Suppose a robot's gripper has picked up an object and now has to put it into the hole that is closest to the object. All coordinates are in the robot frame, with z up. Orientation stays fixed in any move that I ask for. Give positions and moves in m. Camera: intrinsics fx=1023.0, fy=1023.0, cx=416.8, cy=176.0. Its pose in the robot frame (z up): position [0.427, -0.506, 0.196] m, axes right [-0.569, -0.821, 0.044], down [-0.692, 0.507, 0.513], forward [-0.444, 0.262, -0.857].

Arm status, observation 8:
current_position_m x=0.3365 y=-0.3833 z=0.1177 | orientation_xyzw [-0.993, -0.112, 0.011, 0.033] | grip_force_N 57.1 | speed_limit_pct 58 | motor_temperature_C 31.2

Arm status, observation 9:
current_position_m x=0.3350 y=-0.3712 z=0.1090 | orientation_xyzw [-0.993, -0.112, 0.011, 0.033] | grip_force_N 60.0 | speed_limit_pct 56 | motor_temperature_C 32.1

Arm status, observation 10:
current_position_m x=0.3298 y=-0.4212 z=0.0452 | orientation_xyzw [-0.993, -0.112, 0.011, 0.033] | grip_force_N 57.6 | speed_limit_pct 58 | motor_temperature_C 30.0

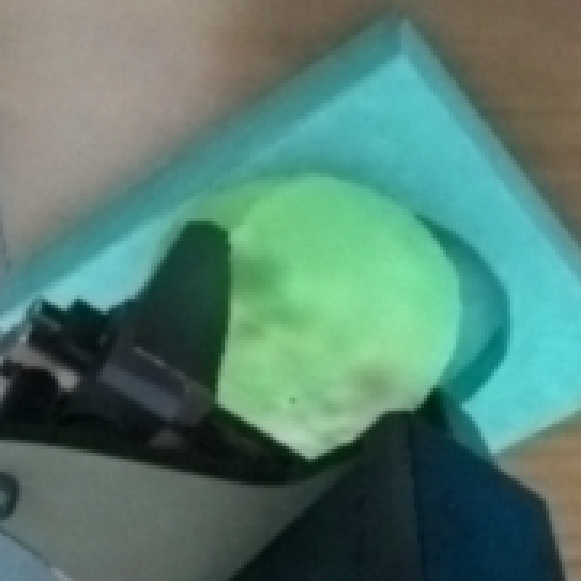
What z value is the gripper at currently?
0.0452

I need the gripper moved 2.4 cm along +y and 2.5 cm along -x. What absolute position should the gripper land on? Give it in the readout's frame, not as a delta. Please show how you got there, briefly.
Now at x=0.3298 y=-0.4212 z=0.0452
Move by x=-0.0250 y=0.0240 z=0.0000
x: 0.3298 - 0.0250 = 0.3048
y: -0.4212 + 0.0240 = -0.3972
z: 0.0452 + 0.0000 = 0.0452
Answer: x=0.3048 y=-0.3972 z=0.0452

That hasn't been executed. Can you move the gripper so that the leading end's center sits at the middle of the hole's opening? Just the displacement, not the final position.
x=-0.0180 y=-0.0007 z=-0.0072

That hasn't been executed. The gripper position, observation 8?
x=0.3365 y=-0.3833 z=0.1177
